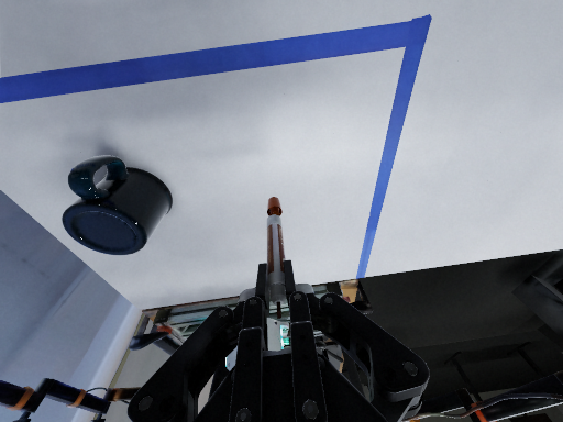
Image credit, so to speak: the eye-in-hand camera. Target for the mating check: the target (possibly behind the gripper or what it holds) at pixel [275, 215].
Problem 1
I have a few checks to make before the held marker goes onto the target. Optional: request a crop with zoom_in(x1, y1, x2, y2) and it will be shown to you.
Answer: zoom_in(220, 170, 330, 280)
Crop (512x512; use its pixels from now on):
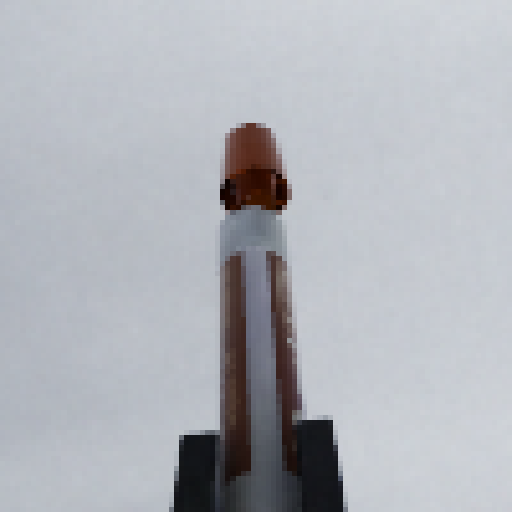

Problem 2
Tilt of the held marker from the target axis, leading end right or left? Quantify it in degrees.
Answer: right, 1°

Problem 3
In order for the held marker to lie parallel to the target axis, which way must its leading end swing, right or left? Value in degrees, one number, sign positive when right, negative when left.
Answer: -1

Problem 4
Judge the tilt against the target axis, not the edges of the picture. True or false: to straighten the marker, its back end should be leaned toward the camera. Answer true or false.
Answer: false

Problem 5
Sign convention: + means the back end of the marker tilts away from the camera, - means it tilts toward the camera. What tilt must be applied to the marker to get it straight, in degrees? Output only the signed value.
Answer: +4

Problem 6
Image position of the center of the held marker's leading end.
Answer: [252, 234]

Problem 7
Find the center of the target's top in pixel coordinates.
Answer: [256, 208]

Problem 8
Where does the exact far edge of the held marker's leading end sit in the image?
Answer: [254, 261]

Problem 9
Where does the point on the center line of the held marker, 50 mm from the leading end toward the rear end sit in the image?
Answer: [260, 376]

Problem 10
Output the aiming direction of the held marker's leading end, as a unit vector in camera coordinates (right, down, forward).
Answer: [-0.06, -0.55, 0.83]

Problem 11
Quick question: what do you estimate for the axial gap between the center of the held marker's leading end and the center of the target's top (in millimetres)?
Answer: 3.3 mm

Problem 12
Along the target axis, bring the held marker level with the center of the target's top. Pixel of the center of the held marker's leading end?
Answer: [251, 225]

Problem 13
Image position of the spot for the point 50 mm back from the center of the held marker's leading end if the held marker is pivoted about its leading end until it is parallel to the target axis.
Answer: [265, 387]
